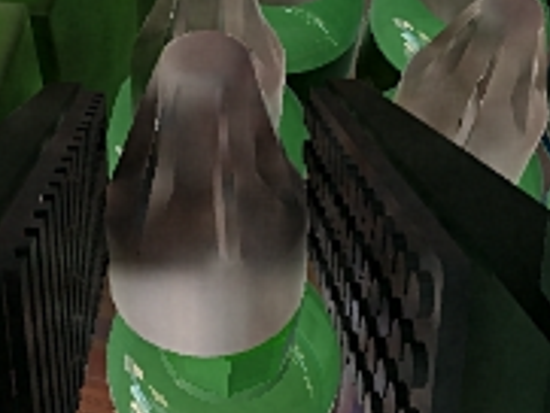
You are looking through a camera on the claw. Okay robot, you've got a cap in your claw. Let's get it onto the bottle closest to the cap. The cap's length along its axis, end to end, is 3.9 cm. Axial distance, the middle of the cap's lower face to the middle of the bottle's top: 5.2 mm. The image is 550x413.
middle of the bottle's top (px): (231, 291)
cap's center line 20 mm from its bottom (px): (206, 175)
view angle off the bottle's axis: 24.5°
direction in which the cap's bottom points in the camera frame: [-0.01, 0.60, 0.80]
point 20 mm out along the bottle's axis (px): (238, 225)
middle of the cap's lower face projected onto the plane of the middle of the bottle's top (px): (206, 292)
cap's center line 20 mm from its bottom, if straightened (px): (210, 205)
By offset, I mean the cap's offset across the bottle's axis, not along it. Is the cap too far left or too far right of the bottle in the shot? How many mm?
Left, 3.5 mm
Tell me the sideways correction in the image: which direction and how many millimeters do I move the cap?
Right, 3.5 mm
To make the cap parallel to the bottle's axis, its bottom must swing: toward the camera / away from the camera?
away
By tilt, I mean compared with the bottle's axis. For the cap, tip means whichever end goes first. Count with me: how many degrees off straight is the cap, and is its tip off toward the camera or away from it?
12.7 degrees, toward the camera.
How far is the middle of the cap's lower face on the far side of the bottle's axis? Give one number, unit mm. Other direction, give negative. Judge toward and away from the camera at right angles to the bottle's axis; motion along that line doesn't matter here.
-0.3
